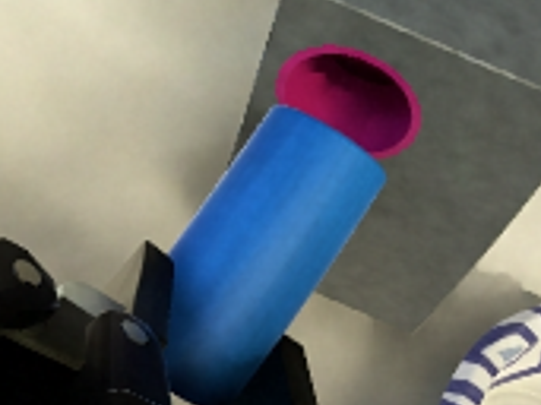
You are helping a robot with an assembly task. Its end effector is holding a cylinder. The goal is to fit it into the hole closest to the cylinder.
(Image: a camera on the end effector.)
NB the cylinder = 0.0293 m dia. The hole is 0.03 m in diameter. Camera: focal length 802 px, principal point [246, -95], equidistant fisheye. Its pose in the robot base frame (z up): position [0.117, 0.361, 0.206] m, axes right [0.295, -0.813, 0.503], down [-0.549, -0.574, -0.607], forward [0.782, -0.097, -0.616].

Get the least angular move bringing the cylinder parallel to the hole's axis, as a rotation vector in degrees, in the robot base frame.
[4, 30, -2]
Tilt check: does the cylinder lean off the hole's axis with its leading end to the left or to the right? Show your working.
Leading end at [330, 142]
50 mm back along its center line: [195, 334]
If it were straight, that would be at [235, 331]
The difference has a component of 36.5 px to the left
At about 5.26 px/mm, that's 36.5 / 5.26 = 6.9 mm
Its back end leans asin(6.9 / 50) = 8° that way, so its leading end points to the right
Final answer: right
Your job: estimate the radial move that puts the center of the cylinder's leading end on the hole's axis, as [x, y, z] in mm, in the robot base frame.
[0.0, 0.2, 0.3]
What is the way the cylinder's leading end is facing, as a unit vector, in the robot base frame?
[0.86, -0.07, 0.50]
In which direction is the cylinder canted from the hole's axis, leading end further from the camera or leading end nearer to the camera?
nearer
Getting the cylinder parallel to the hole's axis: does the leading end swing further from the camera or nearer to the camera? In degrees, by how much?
further, 29 degrees
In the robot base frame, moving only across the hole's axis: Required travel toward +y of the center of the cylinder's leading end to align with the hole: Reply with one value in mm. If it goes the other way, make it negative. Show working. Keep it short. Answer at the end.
Move to the right ≈ -0.1 mm, along [-0.12, -0.93, 0.35]
Move further from the camera ≈ -0.4 mm, along [-0.04, -0.34, -0.94]
y: -0.1 × -0.93 + -0.4 × -0.34 = 0.2 mm
Final answer: 0.2
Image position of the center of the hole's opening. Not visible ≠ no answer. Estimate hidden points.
[346, 106]
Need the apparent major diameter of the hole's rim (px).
133 px
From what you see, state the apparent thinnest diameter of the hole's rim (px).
92 px
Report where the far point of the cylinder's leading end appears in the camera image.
[328, 155]
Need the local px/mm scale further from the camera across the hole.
3.1
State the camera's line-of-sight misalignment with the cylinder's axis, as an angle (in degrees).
79 degrees
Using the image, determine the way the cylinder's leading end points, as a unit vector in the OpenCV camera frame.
[0.56, -0.74, 0.37]
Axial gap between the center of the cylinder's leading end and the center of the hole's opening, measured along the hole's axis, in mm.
11.4 mm
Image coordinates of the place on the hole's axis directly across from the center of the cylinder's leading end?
[330, 140]
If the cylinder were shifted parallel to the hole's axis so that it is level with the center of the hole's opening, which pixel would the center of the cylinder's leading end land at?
[346, 107]
